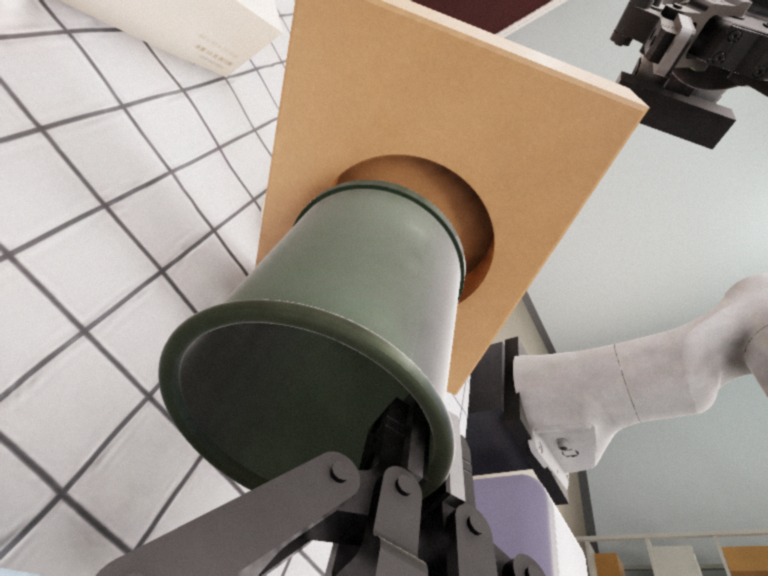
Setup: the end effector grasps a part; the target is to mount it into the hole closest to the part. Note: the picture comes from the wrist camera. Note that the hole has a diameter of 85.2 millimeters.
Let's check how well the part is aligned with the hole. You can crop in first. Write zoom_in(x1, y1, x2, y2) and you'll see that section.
zoom_in(210, 160, 620, 570)
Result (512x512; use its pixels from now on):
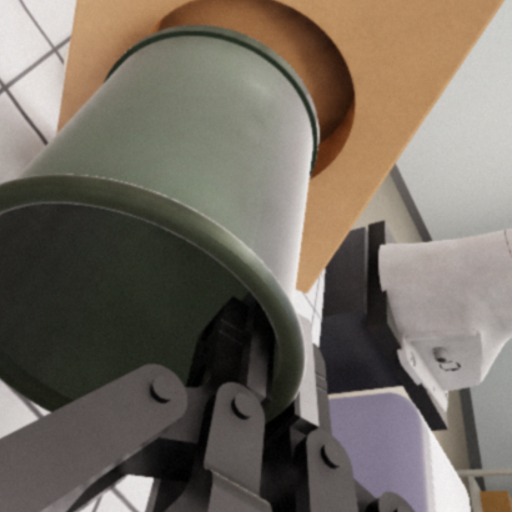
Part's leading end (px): [207, 131]
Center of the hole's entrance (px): [239, 104]
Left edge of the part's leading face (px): [105, 87]
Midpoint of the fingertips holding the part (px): [261, 340]
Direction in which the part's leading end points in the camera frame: [0.22, -0.55, 0.81]
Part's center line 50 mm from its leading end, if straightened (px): [167, 217]
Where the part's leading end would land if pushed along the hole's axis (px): [213, 117]

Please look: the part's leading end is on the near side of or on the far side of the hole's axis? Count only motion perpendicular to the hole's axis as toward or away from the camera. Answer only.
Far side

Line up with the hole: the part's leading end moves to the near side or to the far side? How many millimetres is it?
Near side, 10 mm

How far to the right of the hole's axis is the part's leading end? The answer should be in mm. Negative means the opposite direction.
-7

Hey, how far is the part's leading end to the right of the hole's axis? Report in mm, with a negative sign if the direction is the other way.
-7

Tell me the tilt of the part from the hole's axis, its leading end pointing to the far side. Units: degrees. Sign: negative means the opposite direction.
1
